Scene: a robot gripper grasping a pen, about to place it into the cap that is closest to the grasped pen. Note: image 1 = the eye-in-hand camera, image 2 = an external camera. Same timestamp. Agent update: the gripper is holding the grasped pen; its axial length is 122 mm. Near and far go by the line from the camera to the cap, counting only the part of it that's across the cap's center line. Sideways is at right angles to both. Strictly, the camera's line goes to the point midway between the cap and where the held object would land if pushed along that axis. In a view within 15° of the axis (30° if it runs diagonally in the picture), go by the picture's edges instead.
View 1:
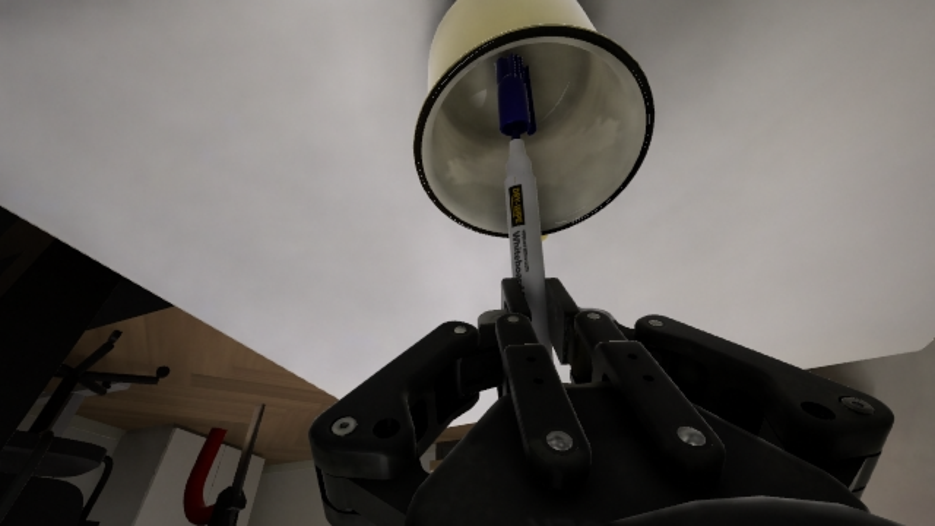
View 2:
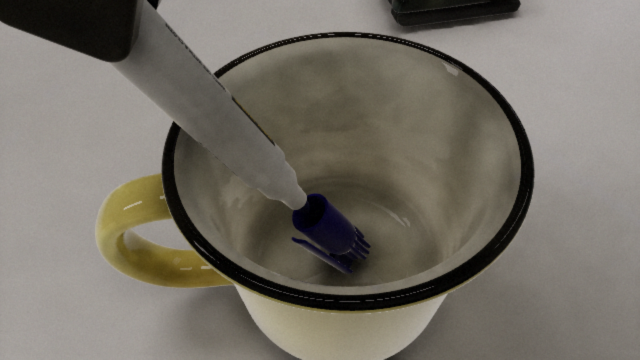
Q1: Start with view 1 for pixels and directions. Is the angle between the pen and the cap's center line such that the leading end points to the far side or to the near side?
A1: far side
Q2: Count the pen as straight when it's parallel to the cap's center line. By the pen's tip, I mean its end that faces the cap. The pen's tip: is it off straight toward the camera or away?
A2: Away, by 4.1°.
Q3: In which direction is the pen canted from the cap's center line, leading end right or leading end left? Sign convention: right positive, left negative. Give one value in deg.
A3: 0.2
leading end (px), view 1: (515, 129)
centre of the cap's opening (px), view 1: (515, 128)
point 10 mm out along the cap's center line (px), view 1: (516, 146)
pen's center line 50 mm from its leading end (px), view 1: (523, 222)
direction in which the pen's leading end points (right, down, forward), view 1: [-0.05, -0.96, 0.26]
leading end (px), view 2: (308, 211)
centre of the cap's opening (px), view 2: (309, 211)
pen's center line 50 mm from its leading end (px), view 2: (218, 122)
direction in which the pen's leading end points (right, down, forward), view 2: [0.45, 0.53, 0.72]
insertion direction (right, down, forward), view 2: [0.51, 0.50, 0.70]
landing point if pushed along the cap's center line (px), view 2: (309, 212)
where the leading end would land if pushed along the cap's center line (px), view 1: (515, 128)
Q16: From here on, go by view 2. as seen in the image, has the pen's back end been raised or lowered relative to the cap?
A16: it's been raised.
